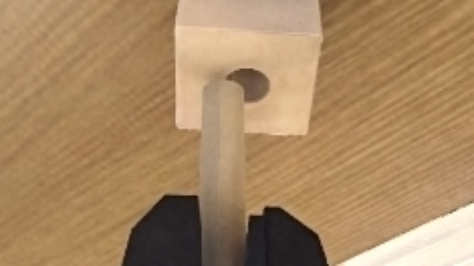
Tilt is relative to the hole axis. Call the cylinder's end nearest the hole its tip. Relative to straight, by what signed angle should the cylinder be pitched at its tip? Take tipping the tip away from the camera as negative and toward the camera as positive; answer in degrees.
-13°
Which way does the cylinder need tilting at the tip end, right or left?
Right
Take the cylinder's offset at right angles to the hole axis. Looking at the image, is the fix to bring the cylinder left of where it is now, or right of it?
The fix is to bring it right.
